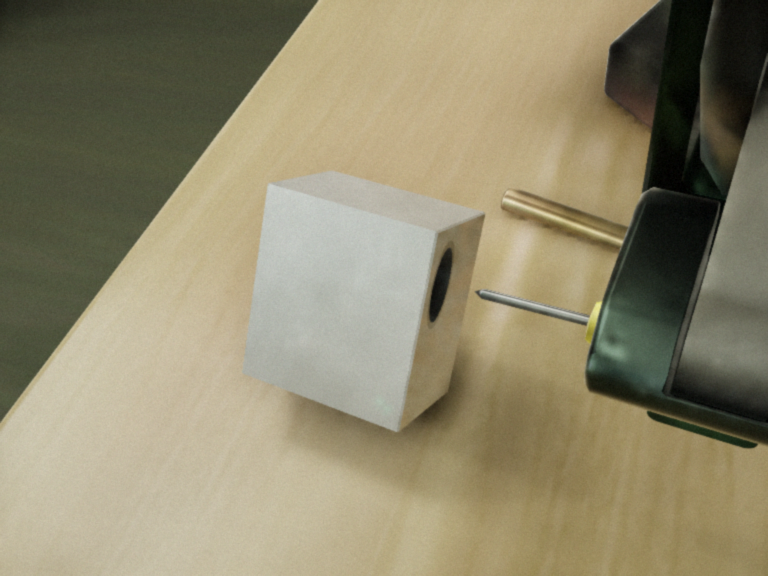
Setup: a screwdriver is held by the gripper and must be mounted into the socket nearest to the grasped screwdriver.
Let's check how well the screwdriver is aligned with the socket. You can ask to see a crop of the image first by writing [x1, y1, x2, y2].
[360, 140, 620, 400]
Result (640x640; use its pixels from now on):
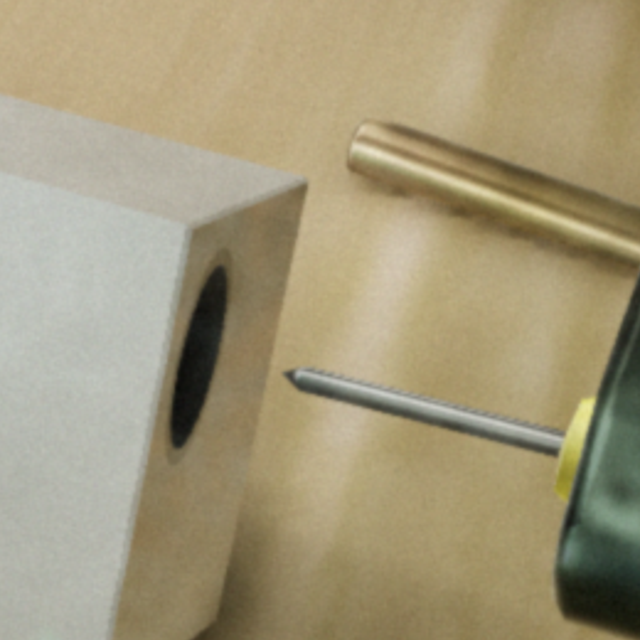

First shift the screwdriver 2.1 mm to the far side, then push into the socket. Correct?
No. Swing the screwdriver's tail end 3° toward the bottom of the picture and 2° to the far side, pivoting on its leading end. Then make that move, and guide it straight in.
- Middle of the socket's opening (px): (199, 357)
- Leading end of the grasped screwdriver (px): (280, 373)
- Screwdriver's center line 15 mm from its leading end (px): (433, 412)
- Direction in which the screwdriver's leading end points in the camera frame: [-0.88, -0.23, 0.40]
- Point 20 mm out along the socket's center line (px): (395, 418)
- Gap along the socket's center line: 8.8 mm
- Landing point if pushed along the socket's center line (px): (195, 346)
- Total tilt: 3°
